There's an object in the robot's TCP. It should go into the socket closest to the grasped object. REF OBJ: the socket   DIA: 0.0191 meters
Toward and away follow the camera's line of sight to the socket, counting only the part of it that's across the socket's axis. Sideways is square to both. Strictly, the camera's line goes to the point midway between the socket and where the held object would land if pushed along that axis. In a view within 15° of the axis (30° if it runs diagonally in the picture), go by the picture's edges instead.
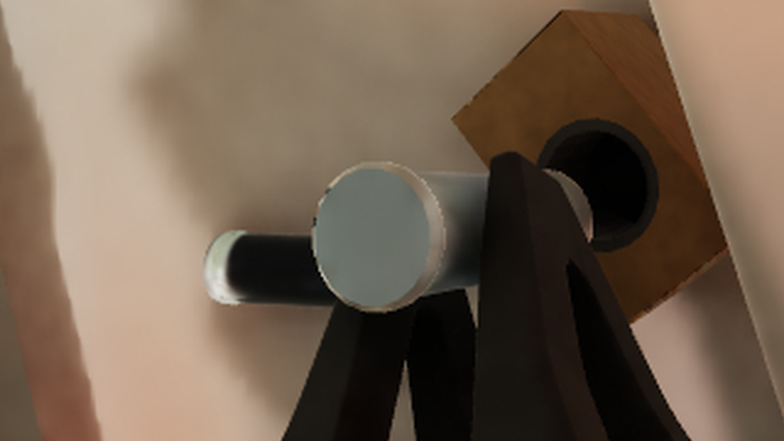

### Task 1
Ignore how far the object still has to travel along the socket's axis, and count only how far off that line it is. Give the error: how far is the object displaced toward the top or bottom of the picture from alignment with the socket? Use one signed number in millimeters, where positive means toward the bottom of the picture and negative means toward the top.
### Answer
+3.1 mm

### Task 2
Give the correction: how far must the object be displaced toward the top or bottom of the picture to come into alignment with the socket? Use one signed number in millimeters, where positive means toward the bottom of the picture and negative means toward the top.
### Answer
-3.1 mm

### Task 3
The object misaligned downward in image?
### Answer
Yes

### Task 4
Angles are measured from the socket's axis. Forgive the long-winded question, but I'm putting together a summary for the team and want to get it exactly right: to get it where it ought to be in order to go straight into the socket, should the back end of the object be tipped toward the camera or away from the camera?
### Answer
Away

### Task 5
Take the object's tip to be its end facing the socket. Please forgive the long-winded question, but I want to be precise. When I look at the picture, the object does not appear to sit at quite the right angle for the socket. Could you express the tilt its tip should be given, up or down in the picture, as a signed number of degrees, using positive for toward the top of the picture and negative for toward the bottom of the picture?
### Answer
+6°

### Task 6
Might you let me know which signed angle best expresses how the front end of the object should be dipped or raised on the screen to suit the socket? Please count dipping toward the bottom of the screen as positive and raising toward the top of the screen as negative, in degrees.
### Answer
-6°
